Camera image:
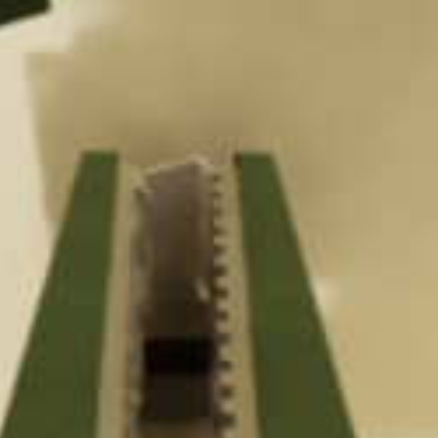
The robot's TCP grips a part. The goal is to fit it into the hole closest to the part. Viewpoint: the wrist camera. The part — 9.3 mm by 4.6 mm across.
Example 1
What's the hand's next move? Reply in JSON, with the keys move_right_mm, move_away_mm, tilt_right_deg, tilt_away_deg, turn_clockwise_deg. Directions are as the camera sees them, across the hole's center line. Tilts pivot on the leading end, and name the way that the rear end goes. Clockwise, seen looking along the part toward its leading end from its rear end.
{"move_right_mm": -0.7, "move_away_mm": -8.2, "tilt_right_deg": -2, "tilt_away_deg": -1, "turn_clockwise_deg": 24}

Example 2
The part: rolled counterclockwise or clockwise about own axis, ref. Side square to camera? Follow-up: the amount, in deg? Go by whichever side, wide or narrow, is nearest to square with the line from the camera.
23° counterclockwise

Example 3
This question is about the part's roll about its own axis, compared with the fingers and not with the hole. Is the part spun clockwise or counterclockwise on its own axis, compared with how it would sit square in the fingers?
Counterclockwise
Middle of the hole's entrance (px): (171, 356)
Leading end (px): (174, 294)
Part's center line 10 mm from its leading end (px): (174, 235)
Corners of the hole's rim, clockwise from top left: (127, 339), (215, 337), (216, 375), (125, 376)
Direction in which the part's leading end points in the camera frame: [-0.01, 0.77, 0.63]
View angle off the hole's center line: 45°
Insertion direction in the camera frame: [0.03, 0.76, 0.65]
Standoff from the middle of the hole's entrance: 3.3 mm
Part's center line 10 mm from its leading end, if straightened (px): (171, 236)
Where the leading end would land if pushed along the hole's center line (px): (175, 312)
